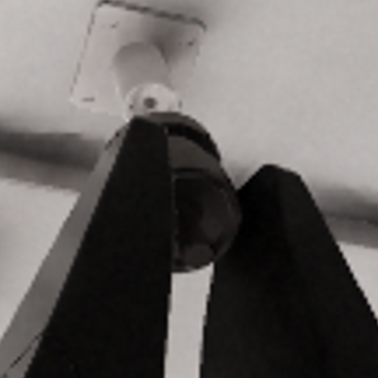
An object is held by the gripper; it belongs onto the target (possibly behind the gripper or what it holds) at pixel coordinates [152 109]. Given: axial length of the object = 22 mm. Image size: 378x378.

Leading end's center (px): (158, 164)
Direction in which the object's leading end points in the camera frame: [-0.14, -0.44, 0.89]
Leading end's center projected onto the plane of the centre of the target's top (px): (135, 92)
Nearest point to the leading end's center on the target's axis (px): (177, 182)
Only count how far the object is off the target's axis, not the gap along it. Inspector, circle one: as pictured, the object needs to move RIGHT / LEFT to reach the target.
Right
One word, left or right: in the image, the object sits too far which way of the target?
left
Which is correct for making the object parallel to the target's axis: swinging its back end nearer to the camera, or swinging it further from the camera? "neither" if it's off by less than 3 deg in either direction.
neither
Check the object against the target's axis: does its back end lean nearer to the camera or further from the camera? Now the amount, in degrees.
Nearer, 2 deg
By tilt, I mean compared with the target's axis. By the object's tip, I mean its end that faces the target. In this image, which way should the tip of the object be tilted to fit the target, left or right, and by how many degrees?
Right, 3 degrees
